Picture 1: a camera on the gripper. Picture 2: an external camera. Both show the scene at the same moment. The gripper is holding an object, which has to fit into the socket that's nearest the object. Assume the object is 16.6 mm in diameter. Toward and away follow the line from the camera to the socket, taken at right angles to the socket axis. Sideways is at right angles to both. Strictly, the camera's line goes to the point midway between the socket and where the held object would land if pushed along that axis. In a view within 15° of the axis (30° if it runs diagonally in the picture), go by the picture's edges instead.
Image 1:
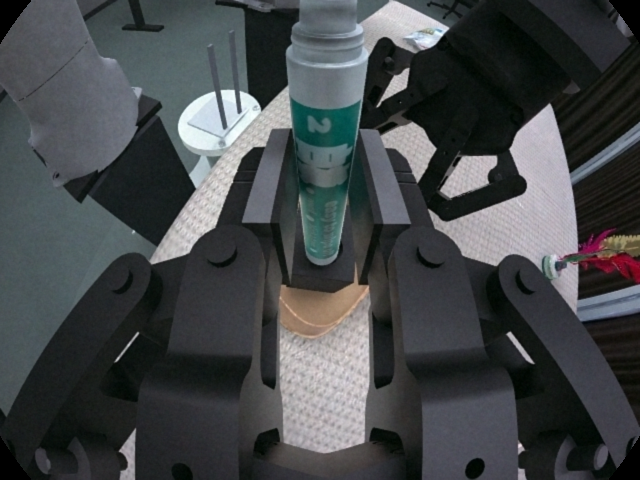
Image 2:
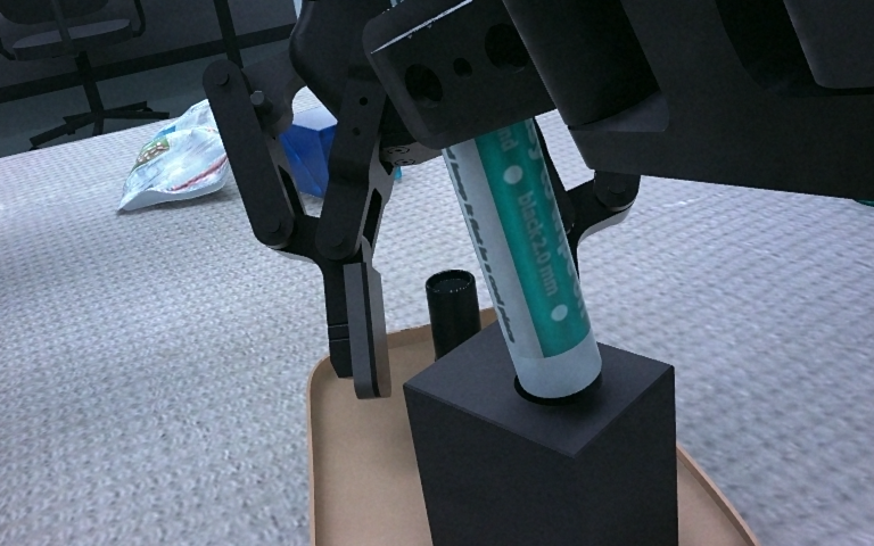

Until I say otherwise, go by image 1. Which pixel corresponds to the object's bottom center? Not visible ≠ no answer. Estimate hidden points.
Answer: (321, 250)

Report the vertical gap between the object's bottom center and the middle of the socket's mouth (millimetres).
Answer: 4.9 mm

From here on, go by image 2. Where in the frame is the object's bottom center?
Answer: (560, 371)

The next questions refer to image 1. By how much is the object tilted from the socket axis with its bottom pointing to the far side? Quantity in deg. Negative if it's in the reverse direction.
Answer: -1

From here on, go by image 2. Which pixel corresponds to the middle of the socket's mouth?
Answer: (557, 380)

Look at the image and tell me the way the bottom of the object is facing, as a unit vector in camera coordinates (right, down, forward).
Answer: [0.31, 0.83, 0.46]

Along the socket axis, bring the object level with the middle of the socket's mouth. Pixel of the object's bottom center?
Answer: (562, 392)

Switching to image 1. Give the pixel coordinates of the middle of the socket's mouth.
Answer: (326, 247)

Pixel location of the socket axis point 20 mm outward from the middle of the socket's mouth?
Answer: (334, 235)

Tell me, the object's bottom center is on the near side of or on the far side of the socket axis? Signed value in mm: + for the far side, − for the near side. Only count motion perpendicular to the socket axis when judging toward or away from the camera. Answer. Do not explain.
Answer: -4.3

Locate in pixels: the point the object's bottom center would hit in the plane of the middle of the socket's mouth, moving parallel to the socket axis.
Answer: (320, 252)

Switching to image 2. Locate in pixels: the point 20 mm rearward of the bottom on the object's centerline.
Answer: (534, 288)

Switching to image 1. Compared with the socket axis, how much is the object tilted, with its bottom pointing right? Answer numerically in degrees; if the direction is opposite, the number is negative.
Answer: 10

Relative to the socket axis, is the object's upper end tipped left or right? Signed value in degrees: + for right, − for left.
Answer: -10

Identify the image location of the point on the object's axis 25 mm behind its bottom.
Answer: (322, 228)

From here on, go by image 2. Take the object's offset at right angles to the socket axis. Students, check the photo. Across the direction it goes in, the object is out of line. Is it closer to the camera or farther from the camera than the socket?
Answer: Closer

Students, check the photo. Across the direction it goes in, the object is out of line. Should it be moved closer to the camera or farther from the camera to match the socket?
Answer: Farther
